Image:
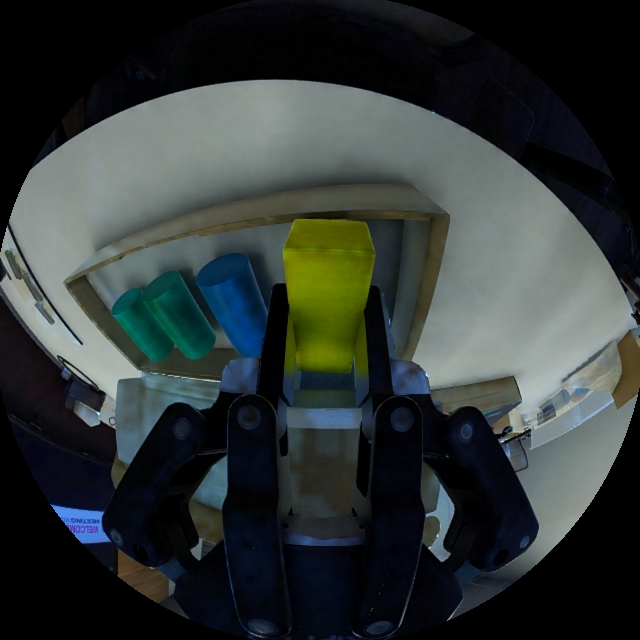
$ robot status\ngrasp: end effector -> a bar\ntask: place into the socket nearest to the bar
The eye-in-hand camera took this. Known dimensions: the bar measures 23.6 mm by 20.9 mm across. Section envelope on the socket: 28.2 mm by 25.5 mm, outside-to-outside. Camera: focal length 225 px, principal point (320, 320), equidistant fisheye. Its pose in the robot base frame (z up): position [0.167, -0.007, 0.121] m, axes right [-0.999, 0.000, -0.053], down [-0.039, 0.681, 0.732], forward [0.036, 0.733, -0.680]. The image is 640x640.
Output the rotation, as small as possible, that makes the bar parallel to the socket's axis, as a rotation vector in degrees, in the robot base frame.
[1, 0, 7]
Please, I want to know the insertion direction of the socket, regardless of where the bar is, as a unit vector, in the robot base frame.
[-0.10, 0.99, 0.00]
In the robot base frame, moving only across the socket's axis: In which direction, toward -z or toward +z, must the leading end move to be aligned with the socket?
+z
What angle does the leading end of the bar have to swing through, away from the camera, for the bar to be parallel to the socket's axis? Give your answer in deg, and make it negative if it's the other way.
-2
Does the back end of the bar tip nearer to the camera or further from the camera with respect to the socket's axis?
Nearer
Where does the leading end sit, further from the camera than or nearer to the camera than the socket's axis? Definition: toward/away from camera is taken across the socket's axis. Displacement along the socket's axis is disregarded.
Further
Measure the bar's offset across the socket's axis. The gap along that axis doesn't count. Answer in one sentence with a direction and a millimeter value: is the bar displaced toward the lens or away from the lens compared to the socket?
It is displaced 5.1 mm away from the lens.
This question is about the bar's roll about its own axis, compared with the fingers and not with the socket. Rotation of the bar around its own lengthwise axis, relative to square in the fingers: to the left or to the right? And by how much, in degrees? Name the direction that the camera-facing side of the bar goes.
2° left
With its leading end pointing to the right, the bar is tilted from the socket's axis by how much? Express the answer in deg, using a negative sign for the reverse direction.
-6
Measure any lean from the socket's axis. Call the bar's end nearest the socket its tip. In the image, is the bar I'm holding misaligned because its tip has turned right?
No
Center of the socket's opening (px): (324, 364)
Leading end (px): (324, 353)
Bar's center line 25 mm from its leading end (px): (326, 317)
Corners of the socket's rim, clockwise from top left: (297, 343), (354, 342), (356, 389), (291, 389)
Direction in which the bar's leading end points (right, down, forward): [-0.01, 0.67, 0.74]
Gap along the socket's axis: 0.15 cm
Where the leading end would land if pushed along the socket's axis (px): (325, 355)
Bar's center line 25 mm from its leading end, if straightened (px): (319, 316)
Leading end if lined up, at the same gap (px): (324, 363)
